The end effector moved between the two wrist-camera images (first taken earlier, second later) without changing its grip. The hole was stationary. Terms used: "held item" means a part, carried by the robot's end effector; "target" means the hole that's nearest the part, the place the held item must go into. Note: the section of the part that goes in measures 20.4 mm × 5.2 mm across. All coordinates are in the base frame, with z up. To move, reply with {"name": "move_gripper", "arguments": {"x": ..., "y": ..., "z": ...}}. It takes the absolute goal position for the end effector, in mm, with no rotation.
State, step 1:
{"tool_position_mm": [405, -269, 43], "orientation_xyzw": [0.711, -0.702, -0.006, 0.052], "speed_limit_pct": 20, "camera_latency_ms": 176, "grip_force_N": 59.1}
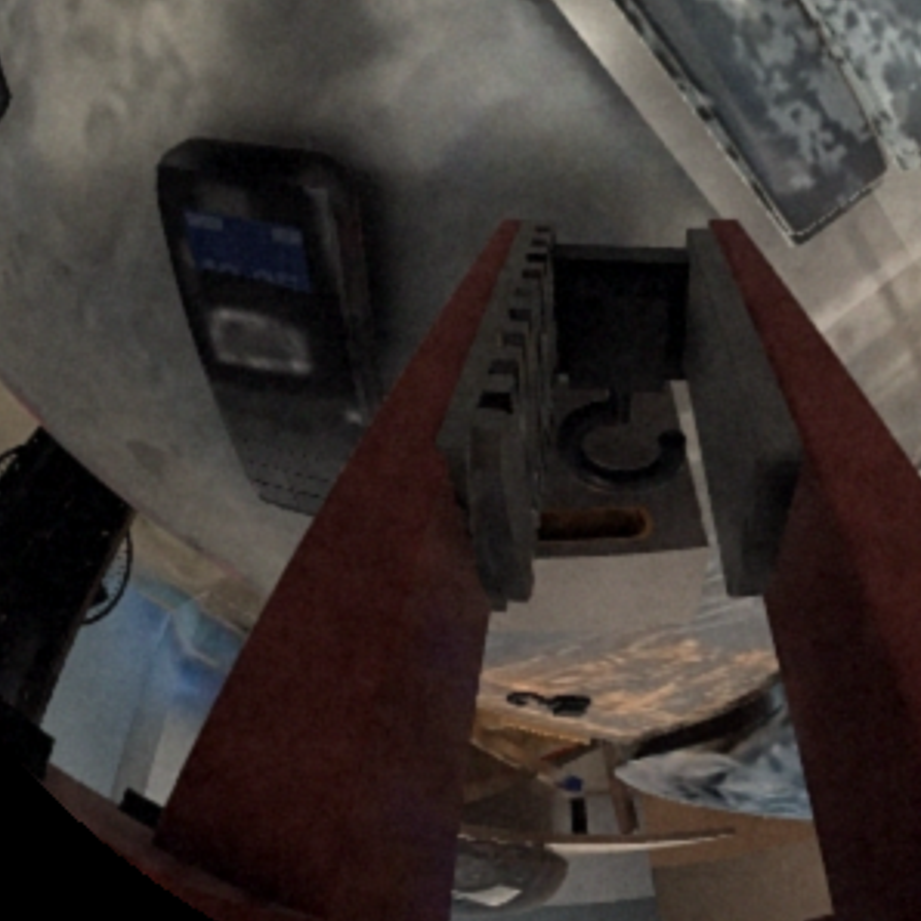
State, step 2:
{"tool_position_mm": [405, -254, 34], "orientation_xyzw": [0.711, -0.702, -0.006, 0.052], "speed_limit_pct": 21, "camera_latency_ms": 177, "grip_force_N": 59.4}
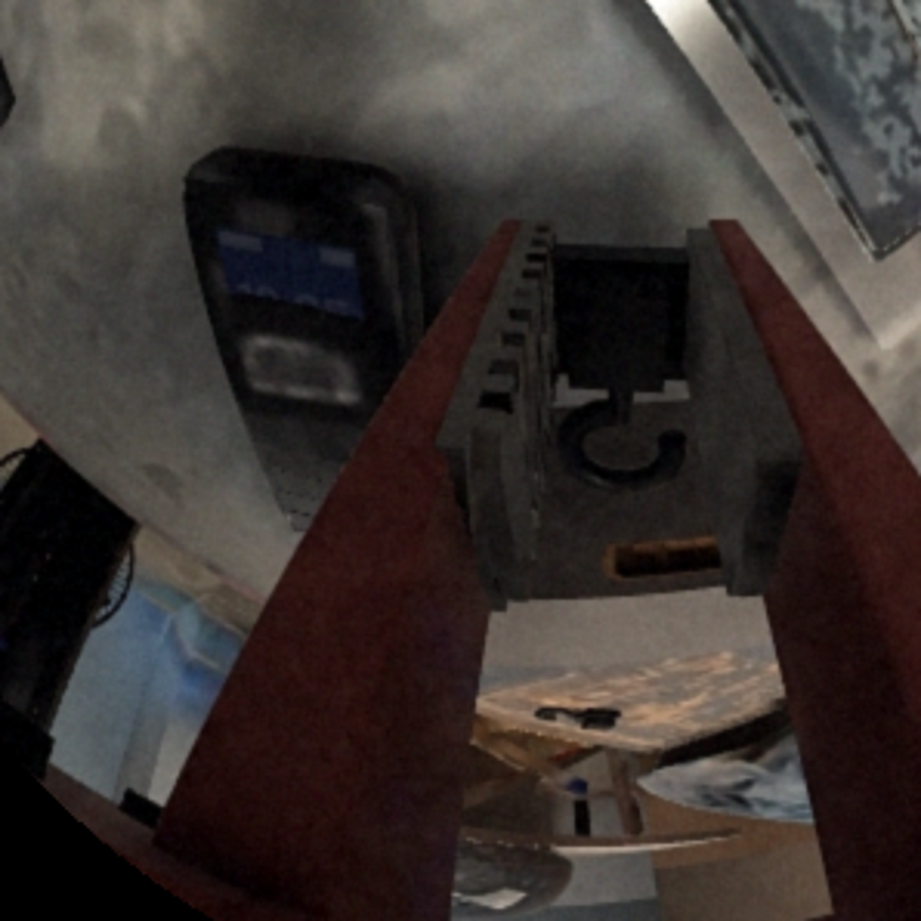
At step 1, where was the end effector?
[405, -269, 43]
